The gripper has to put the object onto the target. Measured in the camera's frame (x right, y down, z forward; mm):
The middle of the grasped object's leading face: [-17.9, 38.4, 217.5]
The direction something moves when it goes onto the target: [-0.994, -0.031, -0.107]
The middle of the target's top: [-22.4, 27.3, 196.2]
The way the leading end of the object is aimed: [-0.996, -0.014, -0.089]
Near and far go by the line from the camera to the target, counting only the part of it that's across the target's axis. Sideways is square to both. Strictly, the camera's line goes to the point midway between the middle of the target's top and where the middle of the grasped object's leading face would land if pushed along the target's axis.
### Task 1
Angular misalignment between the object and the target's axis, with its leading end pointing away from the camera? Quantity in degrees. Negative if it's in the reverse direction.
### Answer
1

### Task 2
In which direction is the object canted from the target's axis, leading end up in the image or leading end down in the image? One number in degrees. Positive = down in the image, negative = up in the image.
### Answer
1

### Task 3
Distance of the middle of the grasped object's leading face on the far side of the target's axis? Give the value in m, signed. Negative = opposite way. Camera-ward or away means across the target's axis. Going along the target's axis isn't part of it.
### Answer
0.0221

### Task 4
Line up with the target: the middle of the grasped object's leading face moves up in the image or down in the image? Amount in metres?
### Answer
0.0075 m up
